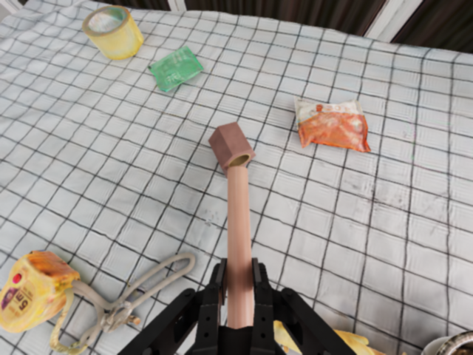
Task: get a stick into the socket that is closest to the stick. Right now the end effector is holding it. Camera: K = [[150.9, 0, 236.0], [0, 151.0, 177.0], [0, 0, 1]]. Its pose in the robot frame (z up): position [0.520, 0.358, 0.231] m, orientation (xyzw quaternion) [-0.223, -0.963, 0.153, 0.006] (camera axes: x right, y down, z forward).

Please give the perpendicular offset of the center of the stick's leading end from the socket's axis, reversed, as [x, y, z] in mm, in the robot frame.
[-6.8, 0.0, 2.2]

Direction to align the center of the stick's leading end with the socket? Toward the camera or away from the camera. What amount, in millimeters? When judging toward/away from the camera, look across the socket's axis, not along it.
Unclear from this view: probably between 13.0 mm toward and 2.0 mm away. A closer look or another angle would help.

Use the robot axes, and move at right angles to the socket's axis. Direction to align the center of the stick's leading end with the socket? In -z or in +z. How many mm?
Unclear from this view: probably between 5.0 mm -z and 9.0 mm +z. I'd look again from closer, or from another side.

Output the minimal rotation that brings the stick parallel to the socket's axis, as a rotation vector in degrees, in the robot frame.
[-1, 0, 25]

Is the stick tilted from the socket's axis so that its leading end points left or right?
right

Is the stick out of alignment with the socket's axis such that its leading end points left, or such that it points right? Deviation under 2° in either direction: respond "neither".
right
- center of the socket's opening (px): (239, 161)
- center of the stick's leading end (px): (237, 169)
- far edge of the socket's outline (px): (241, 164)
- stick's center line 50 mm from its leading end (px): (238, 208)
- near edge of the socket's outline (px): (237, 157)
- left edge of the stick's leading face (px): (227, 170)
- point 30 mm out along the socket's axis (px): (249, 181)
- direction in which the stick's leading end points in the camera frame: [-0.02, -0.95, 0.32]
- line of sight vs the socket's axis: 68°
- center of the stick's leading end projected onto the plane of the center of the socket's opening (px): (234, 164)
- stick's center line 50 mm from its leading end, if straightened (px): (255, 204)
